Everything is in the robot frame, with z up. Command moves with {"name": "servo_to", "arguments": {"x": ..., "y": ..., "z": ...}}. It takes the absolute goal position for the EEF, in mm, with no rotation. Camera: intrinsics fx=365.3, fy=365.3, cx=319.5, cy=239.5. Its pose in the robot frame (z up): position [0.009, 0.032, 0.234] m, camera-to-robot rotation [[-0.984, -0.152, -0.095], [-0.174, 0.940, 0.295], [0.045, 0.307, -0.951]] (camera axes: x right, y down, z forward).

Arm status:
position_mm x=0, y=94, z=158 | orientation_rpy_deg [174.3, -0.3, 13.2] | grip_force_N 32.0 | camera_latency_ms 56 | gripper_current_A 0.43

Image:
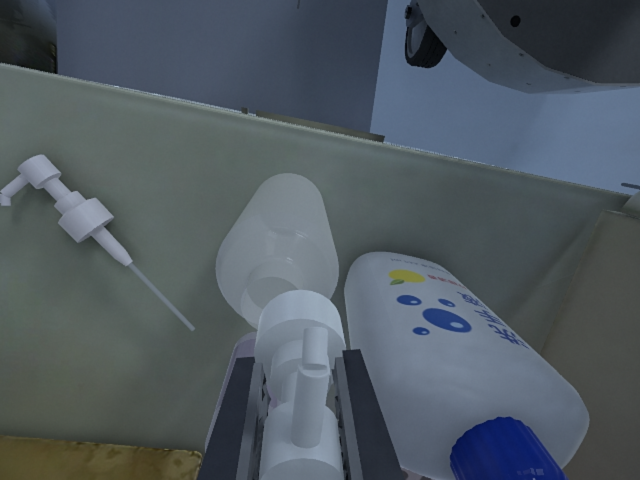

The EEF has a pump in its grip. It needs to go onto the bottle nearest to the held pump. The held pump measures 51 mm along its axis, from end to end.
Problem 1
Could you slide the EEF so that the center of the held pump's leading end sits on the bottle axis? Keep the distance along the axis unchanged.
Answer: {"name": "servo_to", "arguments": {"x": 9, "y": 89, "z": 158}}

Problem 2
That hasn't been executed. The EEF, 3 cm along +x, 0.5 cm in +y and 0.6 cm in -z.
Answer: {"name": "servo_to", "arguments": {"x": 30, "y": 99, "z": 152}}
